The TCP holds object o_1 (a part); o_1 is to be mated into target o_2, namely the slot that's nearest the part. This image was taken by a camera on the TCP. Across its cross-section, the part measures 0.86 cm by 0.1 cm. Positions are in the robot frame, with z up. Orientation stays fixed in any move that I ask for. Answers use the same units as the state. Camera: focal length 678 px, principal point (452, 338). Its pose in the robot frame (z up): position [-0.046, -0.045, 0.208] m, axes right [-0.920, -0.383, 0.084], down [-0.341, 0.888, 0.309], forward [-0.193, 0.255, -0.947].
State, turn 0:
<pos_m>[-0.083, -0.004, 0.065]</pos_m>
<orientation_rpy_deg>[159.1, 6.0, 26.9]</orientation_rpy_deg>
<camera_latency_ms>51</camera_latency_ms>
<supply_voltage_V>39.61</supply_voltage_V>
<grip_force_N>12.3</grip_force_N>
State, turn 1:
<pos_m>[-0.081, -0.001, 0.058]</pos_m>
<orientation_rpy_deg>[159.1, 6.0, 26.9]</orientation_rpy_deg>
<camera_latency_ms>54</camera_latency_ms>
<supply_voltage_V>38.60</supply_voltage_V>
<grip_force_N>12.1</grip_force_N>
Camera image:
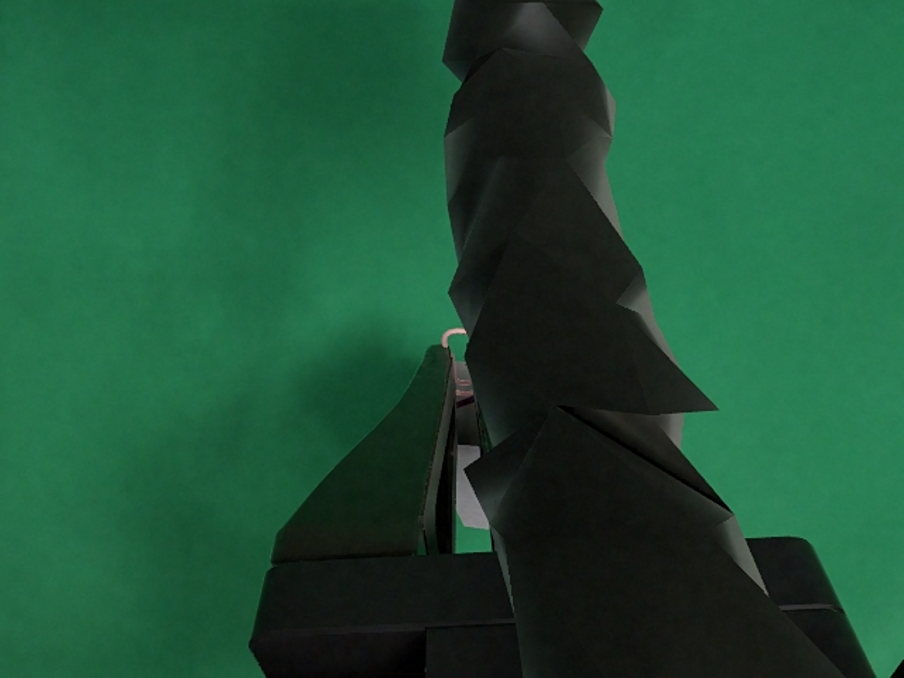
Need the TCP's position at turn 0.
[-0.083, -0.004, 0.065]
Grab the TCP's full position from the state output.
[-0.081, -0.001, 0.058]
